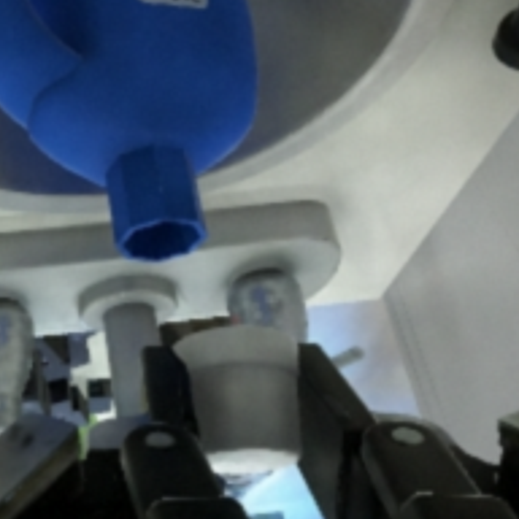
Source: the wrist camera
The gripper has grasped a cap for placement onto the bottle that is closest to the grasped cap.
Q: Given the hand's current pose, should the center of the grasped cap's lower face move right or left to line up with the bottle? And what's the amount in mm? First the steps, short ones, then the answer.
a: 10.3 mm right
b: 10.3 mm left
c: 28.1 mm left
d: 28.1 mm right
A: Leading end at (233, 348), bottle at (161, 241)
Gap along the axis ≈ 25.8 mm
Pushed straight on, it lands at (209, 239)
Its miss has a component of 47.4 px right
Scale that way ≈ 4.62 px/mm
Offset = 47.4 / 4.62 = 10.3 mm
=> b
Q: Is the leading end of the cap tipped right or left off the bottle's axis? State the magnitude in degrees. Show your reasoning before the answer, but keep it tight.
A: Leading end at (233, 348)
20 mm back along its center line: (242, 447)
If it were straight, that would be at (254, 446)
The difference has a component of 11.1 px left
At about 5.29 px/mm, that's 11.1 / 5.29 = 2.1 mm
Its rear end leans asin(2.1 / 20) = 6° that way, so its leading end points right
=> right, 6°
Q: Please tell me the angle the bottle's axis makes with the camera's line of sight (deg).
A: 62°
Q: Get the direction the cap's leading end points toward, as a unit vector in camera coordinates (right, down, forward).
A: [0.00, -0.87, 0.49]
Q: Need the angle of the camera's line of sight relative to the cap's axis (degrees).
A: 69°
